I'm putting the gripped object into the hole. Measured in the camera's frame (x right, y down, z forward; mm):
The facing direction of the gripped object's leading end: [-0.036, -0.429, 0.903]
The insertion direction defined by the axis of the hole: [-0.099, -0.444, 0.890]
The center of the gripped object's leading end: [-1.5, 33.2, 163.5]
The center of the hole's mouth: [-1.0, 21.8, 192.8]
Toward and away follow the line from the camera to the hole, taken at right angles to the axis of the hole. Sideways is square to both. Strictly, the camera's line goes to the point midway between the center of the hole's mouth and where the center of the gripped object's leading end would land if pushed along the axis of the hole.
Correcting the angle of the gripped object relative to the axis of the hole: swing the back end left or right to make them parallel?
right
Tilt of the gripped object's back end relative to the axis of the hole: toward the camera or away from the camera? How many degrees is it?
toward, 2°
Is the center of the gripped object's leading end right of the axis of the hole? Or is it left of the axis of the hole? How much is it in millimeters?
left, 3 mm
